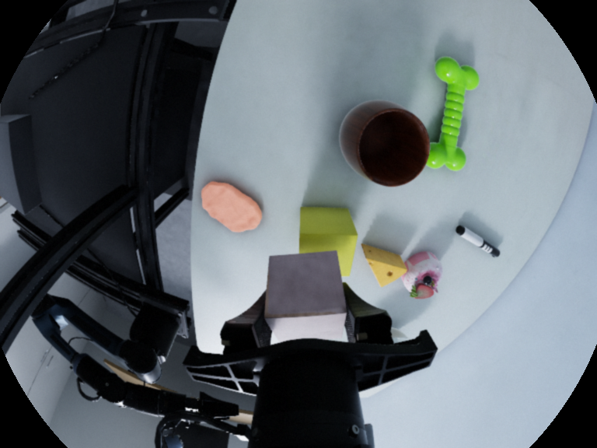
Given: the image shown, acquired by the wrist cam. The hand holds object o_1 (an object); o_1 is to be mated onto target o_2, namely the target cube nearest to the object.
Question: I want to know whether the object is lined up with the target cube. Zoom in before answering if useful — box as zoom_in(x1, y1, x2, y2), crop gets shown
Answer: zoom_in(250, 180, 430, 360)
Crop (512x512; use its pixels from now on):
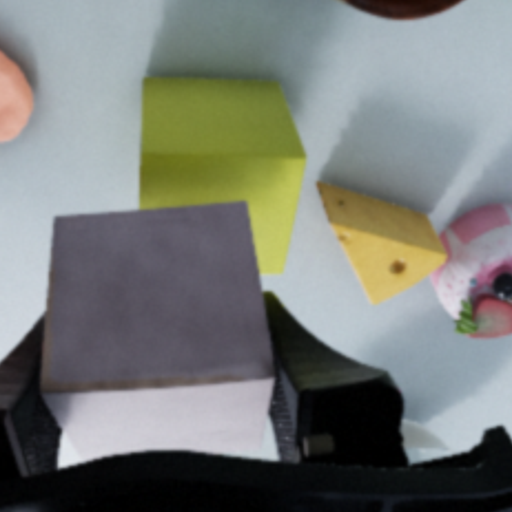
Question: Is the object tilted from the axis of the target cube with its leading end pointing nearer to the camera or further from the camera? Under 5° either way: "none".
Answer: nearer
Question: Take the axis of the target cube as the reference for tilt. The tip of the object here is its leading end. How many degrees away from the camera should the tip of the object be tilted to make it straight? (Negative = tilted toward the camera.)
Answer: 11°
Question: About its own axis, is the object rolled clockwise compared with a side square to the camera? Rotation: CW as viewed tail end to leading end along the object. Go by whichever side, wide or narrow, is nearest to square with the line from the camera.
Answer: no
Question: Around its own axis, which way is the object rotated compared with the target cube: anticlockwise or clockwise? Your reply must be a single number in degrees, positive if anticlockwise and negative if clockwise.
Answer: 7
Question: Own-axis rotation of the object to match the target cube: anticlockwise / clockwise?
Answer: clockwise
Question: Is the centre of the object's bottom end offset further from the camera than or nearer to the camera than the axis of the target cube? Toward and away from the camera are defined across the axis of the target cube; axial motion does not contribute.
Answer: nearer
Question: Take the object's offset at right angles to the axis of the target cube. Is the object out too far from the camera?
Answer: No
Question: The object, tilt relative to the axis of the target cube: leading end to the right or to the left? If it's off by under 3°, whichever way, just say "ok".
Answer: ok
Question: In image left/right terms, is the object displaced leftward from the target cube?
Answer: Yes
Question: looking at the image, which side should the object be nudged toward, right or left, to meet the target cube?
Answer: right
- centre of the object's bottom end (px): [157, 263]
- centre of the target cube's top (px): [218, 220]
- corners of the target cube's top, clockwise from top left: [139, 152], [309, 155], [283, 276], [137, 275]
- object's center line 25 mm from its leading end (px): [160, 327]
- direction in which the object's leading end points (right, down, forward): [-0.02, -0.67, 0.74]
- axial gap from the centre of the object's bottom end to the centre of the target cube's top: 26 mm
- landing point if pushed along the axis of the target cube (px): [157, 215]
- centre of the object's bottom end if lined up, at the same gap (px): [224, 268]
